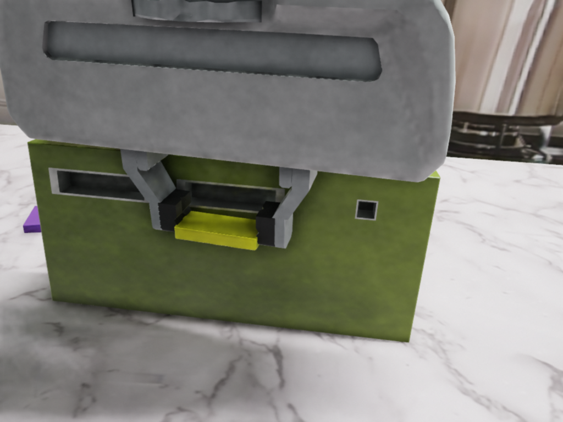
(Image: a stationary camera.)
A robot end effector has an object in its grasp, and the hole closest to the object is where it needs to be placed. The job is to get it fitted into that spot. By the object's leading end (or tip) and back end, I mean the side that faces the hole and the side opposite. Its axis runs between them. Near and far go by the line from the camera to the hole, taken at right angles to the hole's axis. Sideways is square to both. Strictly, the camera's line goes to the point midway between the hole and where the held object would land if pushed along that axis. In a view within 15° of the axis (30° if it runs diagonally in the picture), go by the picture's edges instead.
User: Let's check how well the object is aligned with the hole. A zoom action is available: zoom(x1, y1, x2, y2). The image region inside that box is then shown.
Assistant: zoom(160, 150, 310, 300)
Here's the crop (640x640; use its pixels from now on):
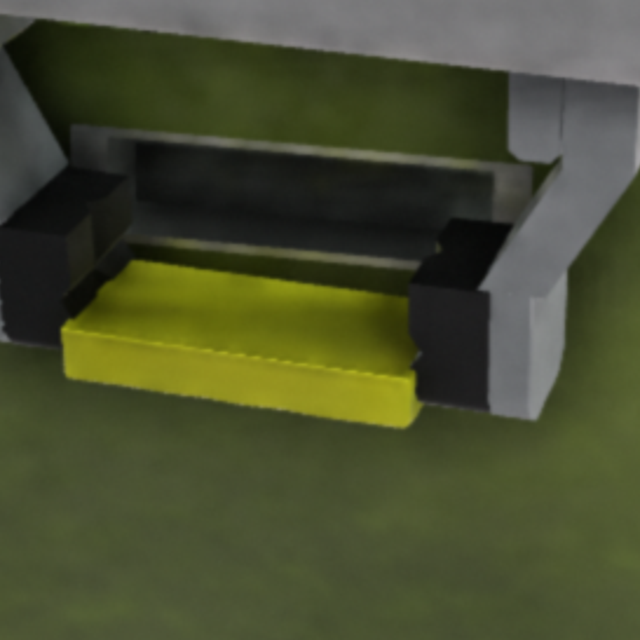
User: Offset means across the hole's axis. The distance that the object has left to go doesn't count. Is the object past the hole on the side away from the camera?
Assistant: Yes
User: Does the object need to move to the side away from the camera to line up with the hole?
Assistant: No
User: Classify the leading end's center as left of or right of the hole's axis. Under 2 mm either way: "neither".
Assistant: right
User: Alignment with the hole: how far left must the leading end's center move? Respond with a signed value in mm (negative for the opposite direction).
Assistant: +5.7
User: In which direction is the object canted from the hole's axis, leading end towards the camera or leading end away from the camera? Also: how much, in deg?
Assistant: towards, 7 deg
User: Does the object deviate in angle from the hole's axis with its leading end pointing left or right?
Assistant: right
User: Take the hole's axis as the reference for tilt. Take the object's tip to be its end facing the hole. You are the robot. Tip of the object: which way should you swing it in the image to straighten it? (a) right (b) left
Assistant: b
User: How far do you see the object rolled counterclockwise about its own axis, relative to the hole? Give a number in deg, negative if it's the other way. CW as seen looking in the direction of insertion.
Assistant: +1
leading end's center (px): [289, 304]
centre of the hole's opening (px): [298, 202]
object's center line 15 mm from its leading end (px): [245, 361]
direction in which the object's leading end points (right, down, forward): [0.25, -0.43, 0.87]
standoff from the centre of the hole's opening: 6.1 mm
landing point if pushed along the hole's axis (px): [300, 286]
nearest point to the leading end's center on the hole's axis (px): [287, 219]
